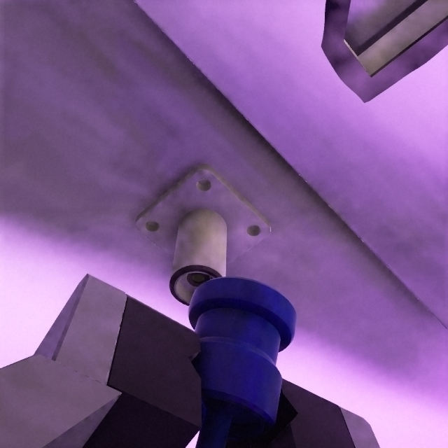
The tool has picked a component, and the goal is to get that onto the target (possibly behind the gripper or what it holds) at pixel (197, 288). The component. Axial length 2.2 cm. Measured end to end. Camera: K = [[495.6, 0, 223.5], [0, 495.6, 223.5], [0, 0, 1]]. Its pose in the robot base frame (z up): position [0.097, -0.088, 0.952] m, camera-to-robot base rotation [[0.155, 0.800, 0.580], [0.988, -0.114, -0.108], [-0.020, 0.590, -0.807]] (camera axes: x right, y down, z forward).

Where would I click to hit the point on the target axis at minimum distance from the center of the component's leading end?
(193, 328)
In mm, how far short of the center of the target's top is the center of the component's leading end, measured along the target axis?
7.8 mm
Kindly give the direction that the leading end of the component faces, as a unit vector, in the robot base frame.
[-0.16, 0.24, -0.96]
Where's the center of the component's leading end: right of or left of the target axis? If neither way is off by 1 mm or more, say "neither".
right
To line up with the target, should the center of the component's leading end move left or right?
left
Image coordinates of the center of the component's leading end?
(244, 307)
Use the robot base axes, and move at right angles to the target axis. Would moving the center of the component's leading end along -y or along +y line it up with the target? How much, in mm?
-y, 7.3 mm
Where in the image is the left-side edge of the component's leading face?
(193, 296)
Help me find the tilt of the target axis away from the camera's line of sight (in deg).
44°
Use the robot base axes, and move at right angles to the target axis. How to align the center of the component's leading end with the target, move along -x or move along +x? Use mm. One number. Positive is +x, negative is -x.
3.1
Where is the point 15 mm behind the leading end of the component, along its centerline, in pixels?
(216, 420)
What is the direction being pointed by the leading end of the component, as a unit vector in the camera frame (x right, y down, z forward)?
[0.23, -0.72, 0.65]
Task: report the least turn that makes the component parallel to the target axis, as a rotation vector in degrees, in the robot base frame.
[-14, -9, 0]
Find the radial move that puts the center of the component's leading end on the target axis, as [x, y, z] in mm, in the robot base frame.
[3.1, -7.3, 0.0]
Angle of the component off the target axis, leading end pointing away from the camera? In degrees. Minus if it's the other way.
-12
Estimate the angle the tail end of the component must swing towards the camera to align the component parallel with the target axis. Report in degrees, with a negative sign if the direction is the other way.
12
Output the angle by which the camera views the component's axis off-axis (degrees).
58°
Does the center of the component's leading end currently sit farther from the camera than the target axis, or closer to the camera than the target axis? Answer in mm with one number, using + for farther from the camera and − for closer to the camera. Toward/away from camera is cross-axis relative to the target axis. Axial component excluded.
-4.5
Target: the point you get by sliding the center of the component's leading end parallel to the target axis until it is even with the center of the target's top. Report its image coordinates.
(243, 267)
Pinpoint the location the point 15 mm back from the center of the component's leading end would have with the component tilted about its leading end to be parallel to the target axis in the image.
(246, 410)
